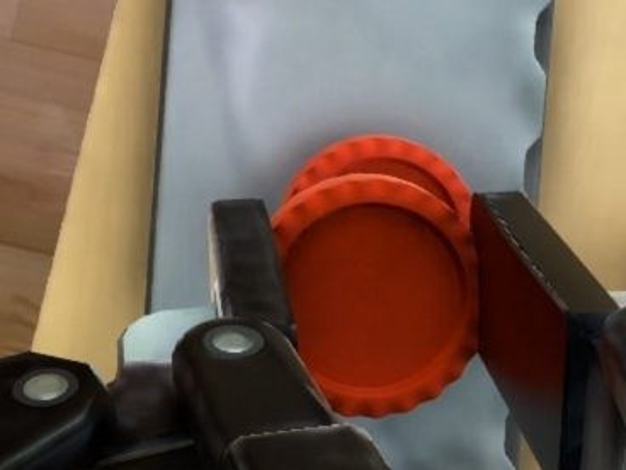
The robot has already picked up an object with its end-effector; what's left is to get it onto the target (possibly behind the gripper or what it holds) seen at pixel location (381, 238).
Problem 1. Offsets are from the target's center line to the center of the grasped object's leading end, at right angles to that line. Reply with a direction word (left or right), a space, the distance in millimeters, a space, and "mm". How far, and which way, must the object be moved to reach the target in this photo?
right 8.2 mm
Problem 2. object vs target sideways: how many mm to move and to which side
8.2 mm, right
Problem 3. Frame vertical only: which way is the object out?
Toward the bottom
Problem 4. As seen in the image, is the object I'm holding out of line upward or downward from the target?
downward
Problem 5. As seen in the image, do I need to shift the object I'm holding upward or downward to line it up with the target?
upward
